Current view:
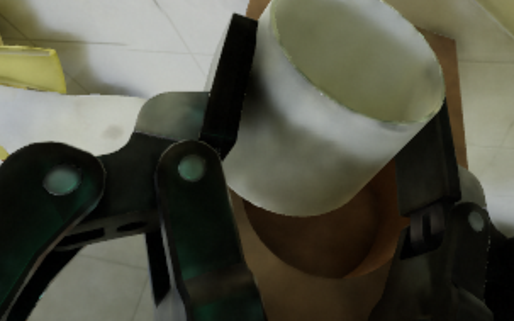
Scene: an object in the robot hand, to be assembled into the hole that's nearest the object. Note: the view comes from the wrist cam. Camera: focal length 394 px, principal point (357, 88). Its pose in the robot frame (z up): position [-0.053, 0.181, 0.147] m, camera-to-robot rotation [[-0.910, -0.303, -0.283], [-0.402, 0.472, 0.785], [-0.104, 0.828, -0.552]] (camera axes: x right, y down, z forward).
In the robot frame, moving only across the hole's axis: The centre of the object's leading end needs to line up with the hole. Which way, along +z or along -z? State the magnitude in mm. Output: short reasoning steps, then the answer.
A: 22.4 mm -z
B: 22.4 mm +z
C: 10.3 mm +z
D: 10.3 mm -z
Move right ≈ 20.0 mm, along [-0.99, 0.00, -0.11]
Move down in the image ≈ 12.6 mm, along [-0.11, 0.00, 0.99]
z: 20.0 × -0.11 + 12.6 × 0.99 = 10.3 mm
=> C

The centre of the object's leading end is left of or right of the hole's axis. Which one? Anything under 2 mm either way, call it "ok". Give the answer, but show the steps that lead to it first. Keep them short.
Leading end at (289, 138), hole at (334, 186)
Gap along the axis ≈ 6.9 mm
Pushed straight in, it lands at (285, 145)
Its miss has a component of 52.3 px left
Scale that way ≈ 2.62 px/mm
Offset = 52.3 / 2.62 = 20.0 mm
=> left

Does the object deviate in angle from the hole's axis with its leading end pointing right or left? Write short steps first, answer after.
Leading end at (289, 138)
50 mm back along its center line: (361, 53)
If it were straight, that would be at (341, 66)
The difference has a component of 21.1 px right
At about 3.6 px/mm, that's 21.1 / 3.6 = 5.9 mm
Its tail end leans asin(5.9 / 50) = 7° that way, so its leading end points left
=> left

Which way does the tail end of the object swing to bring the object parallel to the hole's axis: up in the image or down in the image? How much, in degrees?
down, 7°

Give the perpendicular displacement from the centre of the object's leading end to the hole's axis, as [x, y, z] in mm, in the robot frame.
[-21.3, 0.0, 10.3]

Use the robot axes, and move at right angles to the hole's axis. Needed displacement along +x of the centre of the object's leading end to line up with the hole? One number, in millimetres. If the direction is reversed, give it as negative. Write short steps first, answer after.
Move right ≈ 20.0 mm, along [-0.99, 0.00, -0.11]
Move down in the image ≈ 12.6 mm, along [-0.11, 0.00, 0.99]
x: 20.0 × -0.99 + 12.6 × -0.11 = -21.2 mm
=> -21.2

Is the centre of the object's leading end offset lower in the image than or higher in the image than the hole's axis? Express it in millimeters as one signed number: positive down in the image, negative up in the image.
-12.6

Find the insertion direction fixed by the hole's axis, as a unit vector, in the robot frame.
[0.00, 1.00, 0.00]
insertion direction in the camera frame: [-0.40, 0.47, 0.78]
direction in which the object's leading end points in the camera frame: [-0.50, 0.55, 0.67]
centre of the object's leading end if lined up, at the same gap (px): (341, 180)
